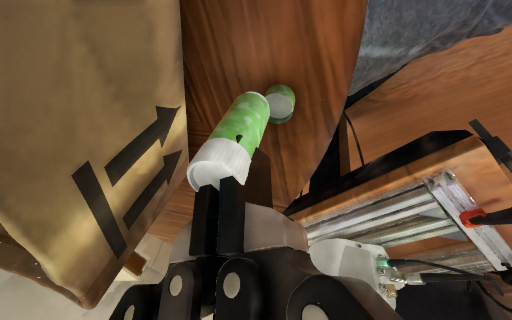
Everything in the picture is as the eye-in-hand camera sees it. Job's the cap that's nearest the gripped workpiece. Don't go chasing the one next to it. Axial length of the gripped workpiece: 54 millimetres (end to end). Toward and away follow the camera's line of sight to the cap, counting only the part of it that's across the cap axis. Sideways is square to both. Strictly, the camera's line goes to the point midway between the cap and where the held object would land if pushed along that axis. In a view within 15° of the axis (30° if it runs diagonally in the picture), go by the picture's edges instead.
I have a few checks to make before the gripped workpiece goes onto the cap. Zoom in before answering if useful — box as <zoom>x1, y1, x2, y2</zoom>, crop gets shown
<zoom>130, 10, 360, 240</zoom>
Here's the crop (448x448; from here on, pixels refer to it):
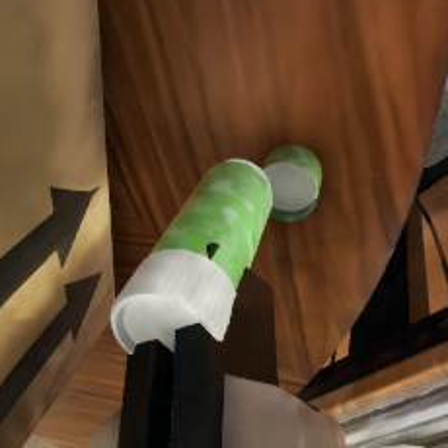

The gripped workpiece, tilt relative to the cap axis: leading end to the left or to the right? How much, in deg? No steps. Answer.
1° left

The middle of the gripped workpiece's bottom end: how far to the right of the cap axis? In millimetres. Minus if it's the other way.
-11.3

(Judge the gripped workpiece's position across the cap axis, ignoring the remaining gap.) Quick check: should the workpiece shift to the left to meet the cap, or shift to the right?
It should shift to the right.

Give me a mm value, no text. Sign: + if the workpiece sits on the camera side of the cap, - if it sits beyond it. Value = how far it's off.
3.2

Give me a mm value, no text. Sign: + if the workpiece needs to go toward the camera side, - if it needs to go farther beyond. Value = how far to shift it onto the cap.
-3.2
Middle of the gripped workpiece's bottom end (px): (240, 188)
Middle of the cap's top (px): (287, 185)
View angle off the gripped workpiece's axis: 29°
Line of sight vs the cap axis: 27°
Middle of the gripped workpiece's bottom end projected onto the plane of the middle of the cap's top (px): (255, 159)
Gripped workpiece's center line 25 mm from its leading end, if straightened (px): (212, 241)
